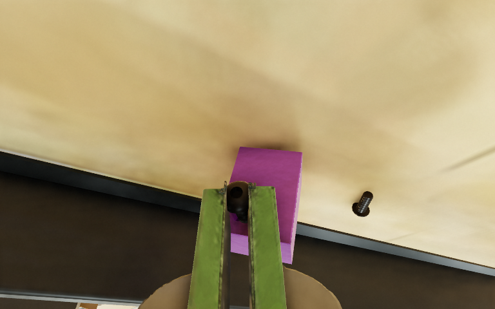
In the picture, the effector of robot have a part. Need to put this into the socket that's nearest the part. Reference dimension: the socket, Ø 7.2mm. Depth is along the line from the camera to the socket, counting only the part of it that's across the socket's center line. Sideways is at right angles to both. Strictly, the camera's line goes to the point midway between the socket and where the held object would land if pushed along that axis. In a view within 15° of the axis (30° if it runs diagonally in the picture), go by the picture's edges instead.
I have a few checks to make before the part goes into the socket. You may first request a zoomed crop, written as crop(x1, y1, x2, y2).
crop(200, 170, 300, 270)
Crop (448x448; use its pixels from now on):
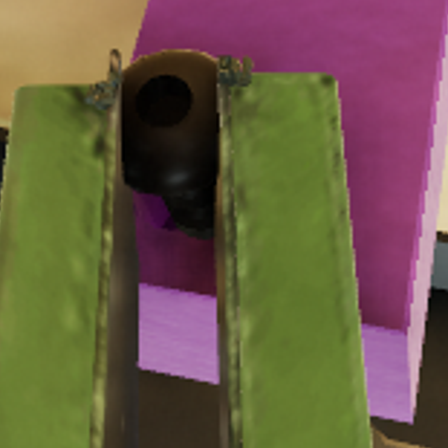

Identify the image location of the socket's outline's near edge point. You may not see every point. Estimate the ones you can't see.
[188, 226]

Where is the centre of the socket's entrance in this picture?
[173, 190]

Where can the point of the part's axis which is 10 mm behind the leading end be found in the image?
[187, 158]

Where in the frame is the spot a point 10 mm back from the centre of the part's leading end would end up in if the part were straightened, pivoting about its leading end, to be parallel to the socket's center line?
[186, 156]

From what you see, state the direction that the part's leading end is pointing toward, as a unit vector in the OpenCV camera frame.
[0.15, 0.56, 0.81]

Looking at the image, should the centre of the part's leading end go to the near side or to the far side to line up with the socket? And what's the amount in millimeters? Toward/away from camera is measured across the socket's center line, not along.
5.5 mm to the far side

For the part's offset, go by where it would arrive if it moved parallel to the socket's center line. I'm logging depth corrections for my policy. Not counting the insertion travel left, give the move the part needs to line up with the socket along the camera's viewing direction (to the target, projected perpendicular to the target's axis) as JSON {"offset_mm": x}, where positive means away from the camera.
{"offset_mm": 5.5}

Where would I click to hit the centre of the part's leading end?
[208, 208]

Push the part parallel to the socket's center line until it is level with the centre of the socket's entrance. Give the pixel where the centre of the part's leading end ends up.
[219, 235]

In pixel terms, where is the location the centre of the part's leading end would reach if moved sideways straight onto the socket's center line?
[160, 162]

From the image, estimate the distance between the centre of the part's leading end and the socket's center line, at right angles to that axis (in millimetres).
5.9
